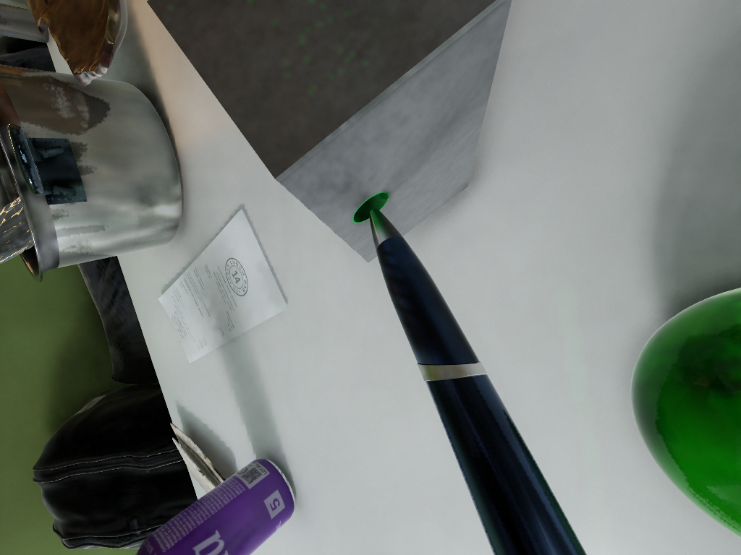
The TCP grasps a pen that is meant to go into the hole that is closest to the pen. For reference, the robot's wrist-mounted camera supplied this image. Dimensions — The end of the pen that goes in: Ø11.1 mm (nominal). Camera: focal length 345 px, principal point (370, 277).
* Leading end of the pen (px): (374, 212)
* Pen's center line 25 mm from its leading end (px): (406, 278)
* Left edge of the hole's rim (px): (354, 221)
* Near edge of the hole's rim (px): (365, 201)
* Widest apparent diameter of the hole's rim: 43 px
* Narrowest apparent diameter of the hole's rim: 16 px
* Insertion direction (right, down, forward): [-0.58, -0.78, 0.21]
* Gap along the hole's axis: 0.9 mm
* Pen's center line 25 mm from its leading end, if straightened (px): (427, 280)
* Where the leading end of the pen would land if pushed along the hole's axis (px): (372, 210)
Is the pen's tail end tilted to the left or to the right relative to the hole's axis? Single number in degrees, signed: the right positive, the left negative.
-9
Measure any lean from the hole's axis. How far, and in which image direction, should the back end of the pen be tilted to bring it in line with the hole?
9° to the right
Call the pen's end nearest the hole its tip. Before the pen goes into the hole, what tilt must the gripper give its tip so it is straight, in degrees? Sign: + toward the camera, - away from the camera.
+25°
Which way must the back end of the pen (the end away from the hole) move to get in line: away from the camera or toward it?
Away from the camera
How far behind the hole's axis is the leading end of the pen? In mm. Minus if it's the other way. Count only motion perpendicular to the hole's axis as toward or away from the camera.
+2.3
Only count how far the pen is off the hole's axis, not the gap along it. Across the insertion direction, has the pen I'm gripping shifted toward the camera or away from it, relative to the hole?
It has shifted away from the camera.
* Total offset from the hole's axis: 2.3 mm
